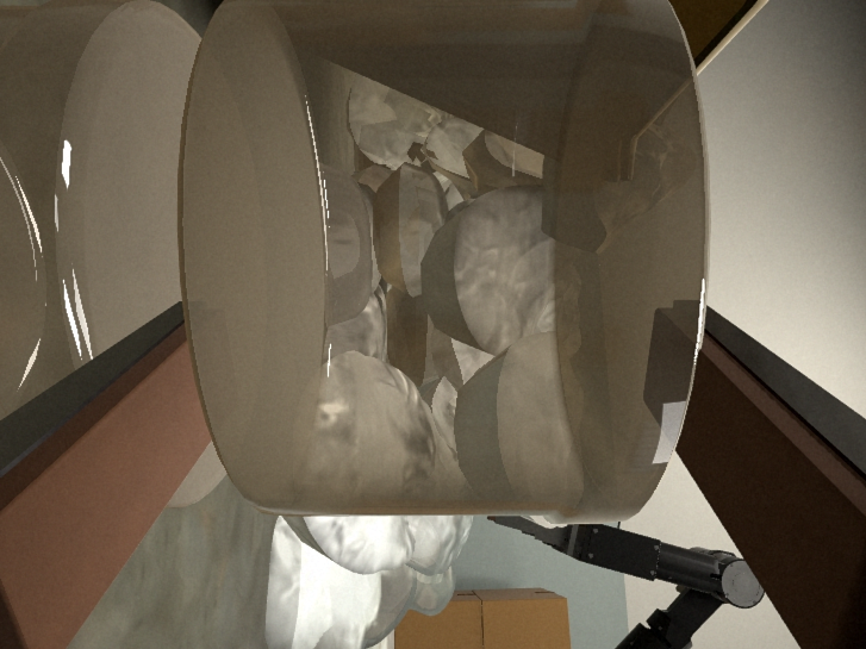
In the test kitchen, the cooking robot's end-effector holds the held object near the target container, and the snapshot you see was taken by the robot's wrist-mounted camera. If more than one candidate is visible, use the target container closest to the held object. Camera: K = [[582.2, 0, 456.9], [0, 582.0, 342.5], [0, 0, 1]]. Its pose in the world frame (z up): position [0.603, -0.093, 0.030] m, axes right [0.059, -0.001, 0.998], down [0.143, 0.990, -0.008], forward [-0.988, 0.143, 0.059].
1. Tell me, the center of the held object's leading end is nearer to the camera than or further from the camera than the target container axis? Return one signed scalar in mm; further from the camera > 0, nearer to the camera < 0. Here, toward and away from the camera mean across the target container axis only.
-10.0

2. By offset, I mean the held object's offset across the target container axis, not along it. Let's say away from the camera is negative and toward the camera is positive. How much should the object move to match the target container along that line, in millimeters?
-10.0 mm
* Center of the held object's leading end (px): (279, 266)
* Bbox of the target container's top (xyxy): [65, 2, 268, 501]

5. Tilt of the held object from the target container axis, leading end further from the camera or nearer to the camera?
Further

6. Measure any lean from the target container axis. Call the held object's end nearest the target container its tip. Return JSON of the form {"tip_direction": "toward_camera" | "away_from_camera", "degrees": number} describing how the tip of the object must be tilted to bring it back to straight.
{"tip_direction": "toward_camera", "degrees": 1.7}
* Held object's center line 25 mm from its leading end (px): (412, 266)
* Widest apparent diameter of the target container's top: 500 px
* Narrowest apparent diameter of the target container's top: 198 px
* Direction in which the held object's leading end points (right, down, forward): [-1.00, 0.01, -0.03]
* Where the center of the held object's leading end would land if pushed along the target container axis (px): (187, 266)

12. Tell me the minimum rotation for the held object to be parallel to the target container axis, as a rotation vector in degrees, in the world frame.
[0, -2, 0]
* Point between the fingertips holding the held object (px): (440, 355)

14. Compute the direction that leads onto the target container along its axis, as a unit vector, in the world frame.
[0.00, 0.00, -1.00]

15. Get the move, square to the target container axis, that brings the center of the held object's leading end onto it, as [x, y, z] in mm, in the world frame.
[-10.0, 0.3, 0.0]
